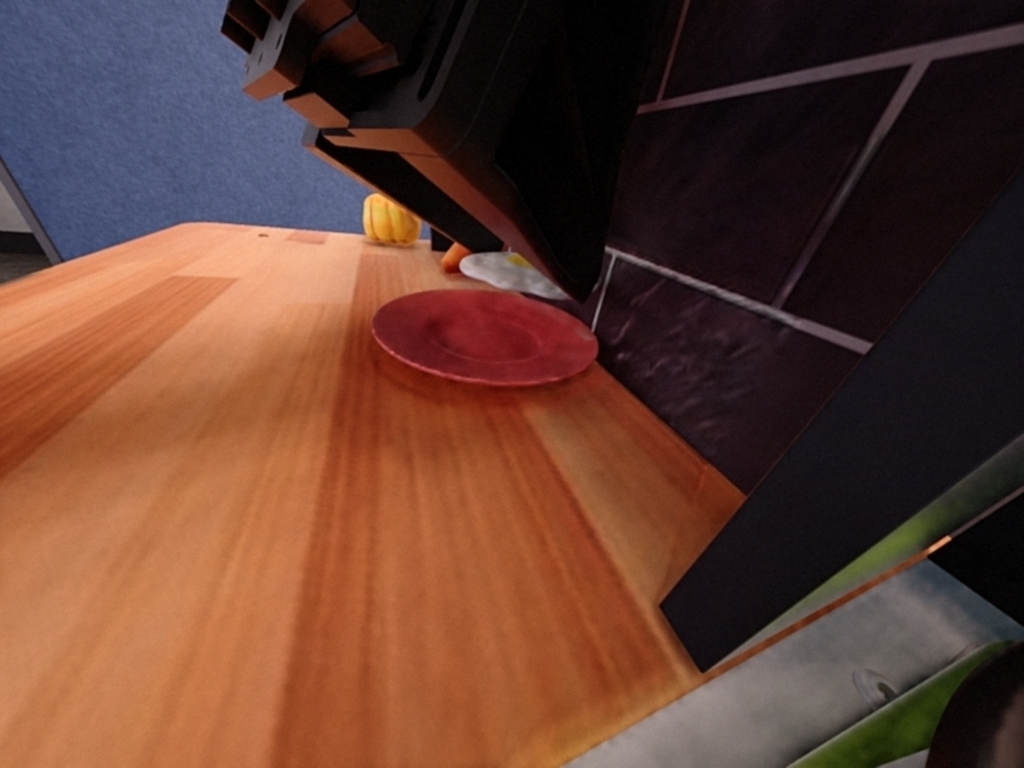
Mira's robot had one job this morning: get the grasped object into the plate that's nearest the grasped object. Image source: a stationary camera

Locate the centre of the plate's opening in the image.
[489, 324]
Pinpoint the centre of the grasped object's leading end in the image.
[531, 279]
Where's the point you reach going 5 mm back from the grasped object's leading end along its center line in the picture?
[533, 267]
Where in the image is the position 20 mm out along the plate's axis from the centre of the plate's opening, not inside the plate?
[494, 278]
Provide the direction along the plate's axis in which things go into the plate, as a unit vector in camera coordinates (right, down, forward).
[-0.13, 0.84, 0.53]
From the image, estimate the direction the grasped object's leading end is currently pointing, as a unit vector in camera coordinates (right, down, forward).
[-0.12, 0.83, 0.54]
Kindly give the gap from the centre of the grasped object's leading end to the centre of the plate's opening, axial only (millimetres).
19.4 mm
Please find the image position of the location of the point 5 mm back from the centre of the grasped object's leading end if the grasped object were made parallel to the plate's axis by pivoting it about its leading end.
[533, 267]
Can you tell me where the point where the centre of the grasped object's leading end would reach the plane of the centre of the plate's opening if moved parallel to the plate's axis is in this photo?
[524, 321]
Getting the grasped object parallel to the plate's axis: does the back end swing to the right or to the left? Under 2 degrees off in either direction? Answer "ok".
ok
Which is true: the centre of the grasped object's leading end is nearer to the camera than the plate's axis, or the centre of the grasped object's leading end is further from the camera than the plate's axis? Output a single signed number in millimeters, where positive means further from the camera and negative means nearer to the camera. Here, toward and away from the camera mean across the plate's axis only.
+10.1
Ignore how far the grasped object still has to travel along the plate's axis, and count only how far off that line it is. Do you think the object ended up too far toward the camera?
No
